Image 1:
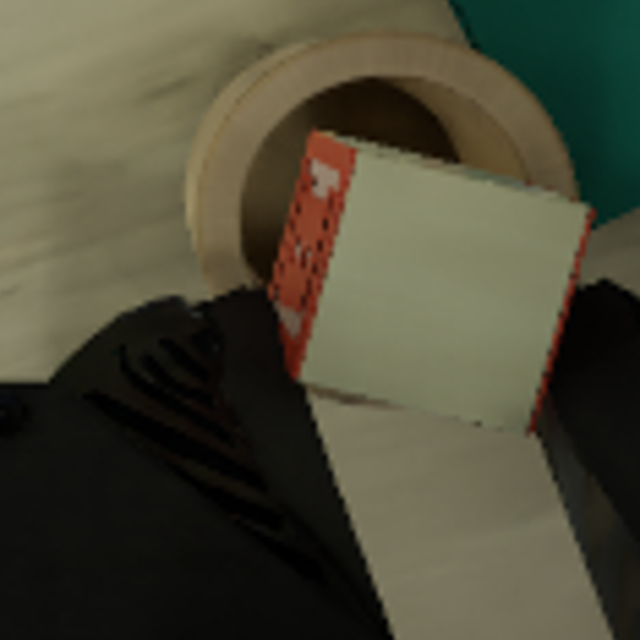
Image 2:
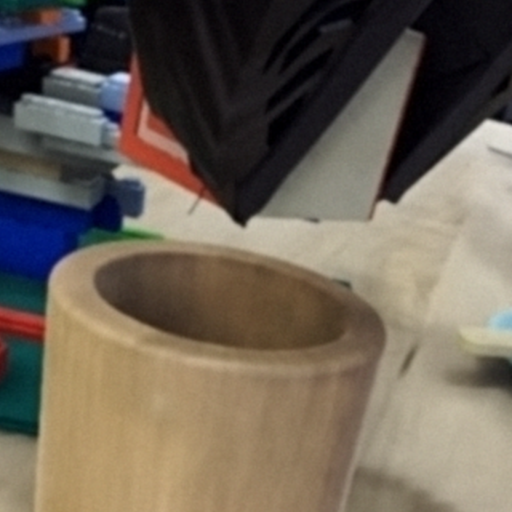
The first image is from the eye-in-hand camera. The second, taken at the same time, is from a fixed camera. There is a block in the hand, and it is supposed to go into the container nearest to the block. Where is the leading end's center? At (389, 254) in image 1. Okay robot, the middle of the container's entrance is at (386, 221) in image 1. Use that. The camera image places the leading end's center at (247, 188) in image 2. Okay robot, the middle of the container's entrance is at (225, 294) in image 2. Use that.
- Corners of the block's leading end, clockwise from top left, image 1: (311, 128), (521, 179), (466, 378), (259, 328)
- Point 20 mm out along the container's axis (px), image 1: (410, 235)
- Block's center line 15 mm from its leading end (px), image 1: (415, 273)
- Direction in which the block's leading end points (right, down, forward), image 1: [0.00, -0.09, 1.00]
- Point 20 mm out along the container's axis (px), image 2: (243, 179)
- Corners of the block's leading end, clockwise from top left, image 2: (116, 152), (255, 165), (371, 222), (236, 217)
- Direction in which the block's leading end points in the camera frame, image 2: [-0.28, 0.86, 0.43]
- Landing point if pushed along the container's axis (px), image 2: (228, 302)
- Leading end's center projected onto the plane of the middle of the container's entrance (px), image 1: (368, 238)
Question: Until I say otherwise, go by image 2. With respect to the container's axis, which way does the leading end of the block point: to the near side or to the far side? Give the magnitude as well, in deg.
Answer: Near side, 2°
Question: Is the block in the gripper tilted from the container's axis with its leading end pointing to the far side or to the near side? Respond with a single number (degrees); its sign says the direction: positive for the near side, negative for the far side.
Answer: 2
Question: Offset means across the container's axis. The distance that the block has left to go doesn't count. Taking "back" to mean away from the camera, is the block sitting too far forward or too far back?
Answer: too far forward
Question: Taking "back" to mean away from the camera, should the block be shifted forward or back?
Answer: back
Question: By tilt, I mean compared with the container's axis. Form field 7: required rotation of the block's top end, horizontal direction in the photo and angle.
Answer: Left, 4°
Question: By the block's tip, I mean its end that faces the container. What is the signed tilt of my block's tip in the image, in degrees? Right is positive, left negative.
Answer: -4°
